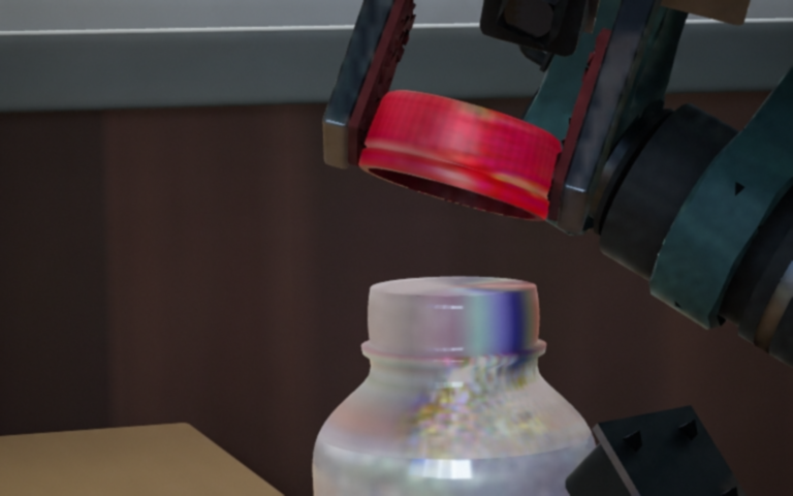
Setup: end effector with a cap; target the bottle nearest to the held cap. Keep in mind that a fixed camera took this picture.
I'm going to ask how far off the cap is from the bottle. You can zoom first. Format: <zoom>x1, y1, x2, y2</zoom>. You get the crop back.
<zoom>330, 40, 600, 310</zoom>
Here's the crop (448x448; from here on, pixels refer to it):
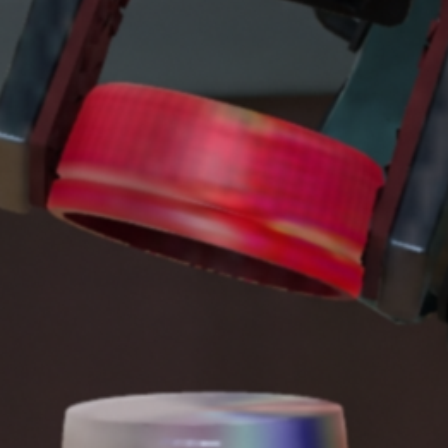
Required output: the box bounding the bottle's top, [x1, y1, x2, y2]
[64, 392, 344, 427]
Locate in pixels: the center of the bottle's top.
(203, 409)
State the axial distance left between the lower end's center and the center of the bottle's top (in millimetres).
20.3
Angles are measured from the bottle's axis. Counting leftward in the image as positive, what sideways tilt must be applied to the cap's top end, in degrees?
17°
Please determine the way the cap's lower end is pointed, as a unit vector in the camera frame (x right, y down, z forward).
[-0.28, 0.96, -0.06]
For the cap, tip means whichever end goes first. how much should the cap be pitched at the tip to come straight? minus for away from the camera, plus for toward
-10°
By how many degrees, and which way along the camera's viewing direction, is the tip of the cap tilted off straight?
10° toward the camera
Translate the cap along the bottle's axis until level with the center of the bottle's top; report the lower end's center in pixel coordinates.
(203, 414)
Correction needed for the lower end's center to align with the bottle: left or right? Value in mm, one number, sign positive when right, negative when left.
0.1
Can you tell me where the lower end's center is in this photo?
(201, 254)
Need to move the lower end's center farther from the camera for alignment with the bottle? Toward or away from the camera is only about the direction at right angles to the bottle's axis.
Yes
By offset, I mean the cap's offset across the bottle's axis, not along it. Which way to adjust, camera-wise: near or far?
Far.
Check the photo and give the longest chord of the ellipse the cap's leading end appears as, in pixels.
325
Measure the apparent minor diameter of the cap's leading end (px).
28
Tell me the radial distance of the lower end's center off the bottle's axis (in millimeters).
5.1
